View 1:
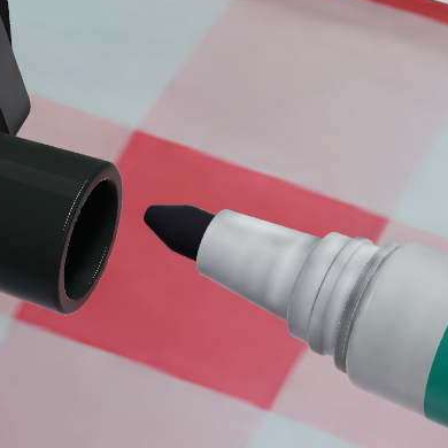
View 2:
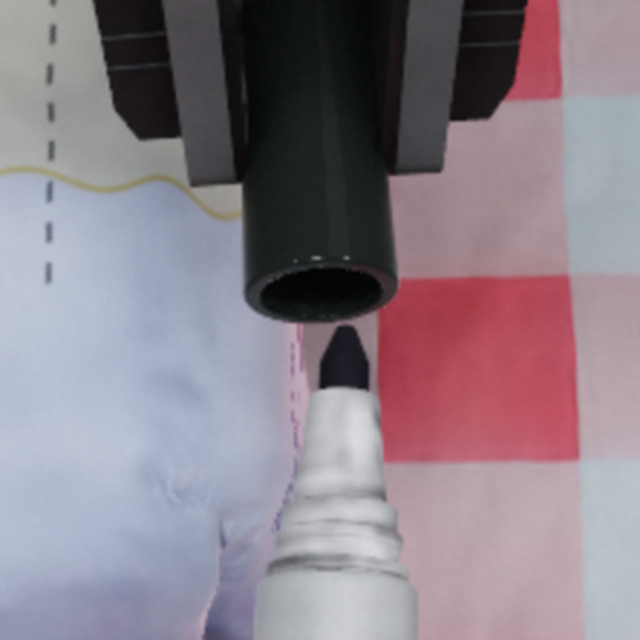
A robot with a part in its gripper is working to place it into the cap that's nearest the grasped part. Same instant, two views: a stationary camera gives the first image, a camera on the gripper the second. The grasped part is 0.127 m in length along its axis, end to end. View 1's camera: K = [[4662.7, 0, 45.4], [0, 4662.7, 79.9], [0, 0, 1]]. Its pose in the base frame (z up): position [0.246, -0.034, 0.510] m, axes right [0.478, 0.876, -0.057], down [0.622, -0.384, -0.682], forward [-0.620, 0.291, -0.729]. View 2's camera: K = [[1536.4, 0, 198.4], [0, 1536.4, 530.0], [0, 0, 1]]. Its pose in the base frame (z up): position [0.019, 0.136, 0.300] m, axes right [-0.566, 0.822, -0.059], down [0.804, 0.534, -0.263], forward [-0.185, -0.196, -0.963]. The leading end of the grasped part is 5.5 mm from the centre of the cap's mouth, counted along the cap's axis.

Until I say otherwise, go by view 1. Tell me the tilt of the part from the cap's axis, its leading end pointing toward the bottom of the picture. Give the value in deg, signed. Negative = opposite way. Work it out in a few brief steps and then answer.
Leading end at (146, 213)
30 mm back along its center line: (410, 325)
If it were straight, that would be at (422, 299)
The difference has a component of 28.3 px toward the bottom of the picture
At about 10.07 px/mm, that's 28.3 / 10.07 = 2.8 mm
Its back end leans asin(2.8 / 30) = 5° that way, so its leading end points toward the top of the picture
So: -5
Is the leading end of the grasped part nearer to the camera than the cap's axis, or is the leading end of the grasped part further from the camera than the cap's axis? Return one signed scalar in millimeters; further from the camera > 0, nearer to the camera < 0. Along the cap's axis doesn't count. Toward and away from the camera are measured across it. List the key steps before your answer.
View 1: leading end at (146, 213), cap at (90, 239)
View 2: leading end at (346, 326), cap at (321, 294)
Let g be the gap along the axis, d the offset away from view 1's camera, and s the offset downward in view 1
s ≈ -4.3 mm
In view 1 it looks 4.6 mm out along the axis: 0.95 g + 0.31 d = 4.6
In view 2 it looks 2.3 mm across the axis (right is positive): 0.58 d - 0.81 s = 2.3
Solving: g = 5.5 mm, d = -2.0 mm
So: -2.0
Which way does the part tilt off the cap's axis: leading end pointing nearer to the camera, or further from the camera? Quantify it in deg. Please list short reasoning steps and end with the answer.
Leading end at (146, 213)
30 mm back along its center line: (410, 325)
If it were straight, that would be at (422, 299)
The difference has a component of 1.5 px nearer to the camera
At about 2.39 px/mm, that's 1.5 / 2.39 = 0.6 mm
Its back end leans asin(0.6 / 30) = 1° that way, so its leading end points further from the camera
So: further, 1°
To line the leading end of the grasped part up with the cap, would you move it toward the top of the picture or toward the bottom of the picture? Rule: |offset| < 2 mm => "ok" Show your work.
Leading end at (146, 213), cap at (90, 239)
Gap along the axis ≈ 5.5 mm
Pushed straight in, it lands at (97, 197)
Its miss has a component of 42.0 px toward the top of the picture
Scale that way ≈ 9.8 px/mm
Offset = 42.0 / 9.8 = 4.3 mm
So: down
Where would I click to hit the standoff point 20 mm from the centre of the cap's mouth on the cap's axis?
(270, 296)
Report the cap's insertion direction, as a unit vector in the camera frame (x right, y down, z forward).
[-0.91, -0.28, 0.32]
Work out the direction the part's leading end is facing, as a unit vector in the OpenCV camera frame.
[-0.87, -0.36, 0.34]
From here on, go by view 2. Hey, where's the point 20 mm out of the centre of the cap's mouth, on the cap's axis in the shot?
(331, 476)
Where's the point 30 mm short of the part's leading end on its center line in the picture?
(336, 619)
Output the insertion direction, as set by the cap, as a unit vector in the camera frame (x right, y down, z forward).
[-0.03, -0.96, 0.26]
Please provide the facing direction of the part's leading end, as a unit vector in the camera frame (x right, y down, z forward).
[0.05, -0.97, 0.22]
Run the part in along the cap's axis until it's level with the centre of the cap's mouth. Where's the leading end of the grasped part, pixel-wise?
(342, 276)
